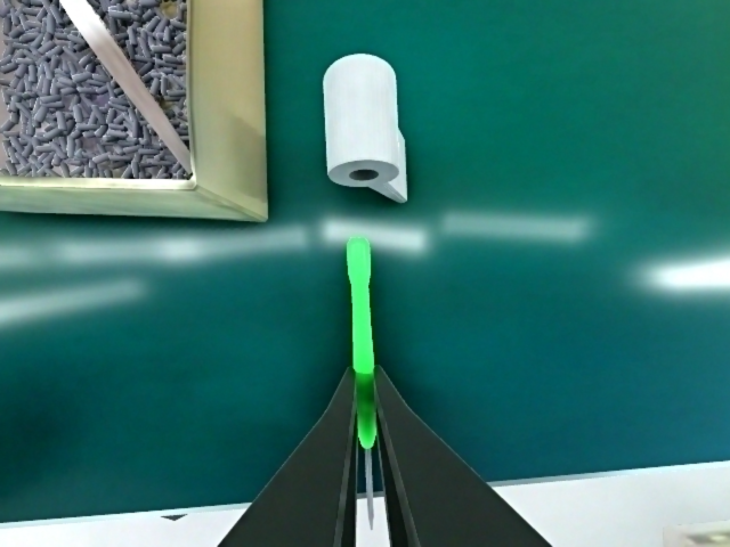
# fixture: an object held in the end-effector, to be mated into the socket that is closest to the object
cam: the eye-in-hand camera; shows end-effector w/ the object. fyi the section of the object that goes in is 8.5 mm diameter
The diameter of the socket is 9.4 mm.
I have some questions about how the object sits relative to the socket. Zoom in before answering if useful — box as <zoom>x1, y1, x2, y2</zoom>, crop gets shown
<zoom>270, 120, 480, 330</zoom>
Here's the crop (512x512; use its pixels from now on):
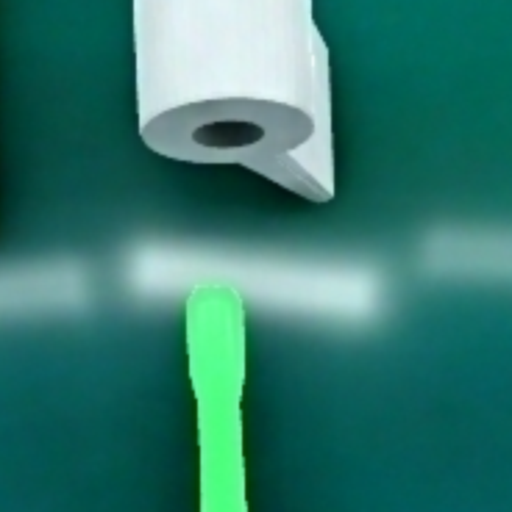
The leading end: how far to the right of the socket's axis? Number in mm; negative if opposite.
-3
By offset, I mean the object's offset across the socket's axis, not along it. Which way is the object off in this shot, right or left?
It's off to the left.
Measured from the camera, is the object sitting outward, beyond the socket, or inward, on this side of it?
Outward
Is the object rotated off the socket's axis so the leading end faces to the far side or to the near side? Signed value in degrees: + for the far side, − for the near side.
-7.9
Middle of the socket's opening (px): (228, 135)
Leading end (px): (213, 286)
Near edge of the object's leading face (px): (212, 286)
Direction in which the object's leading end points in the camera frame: [-0.04, -0.99, -0.16]
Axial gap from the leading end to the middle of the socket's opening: 18 mm
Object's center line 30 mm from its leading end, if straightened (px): (222, 480)
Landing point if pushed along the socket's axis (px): (208, 170)
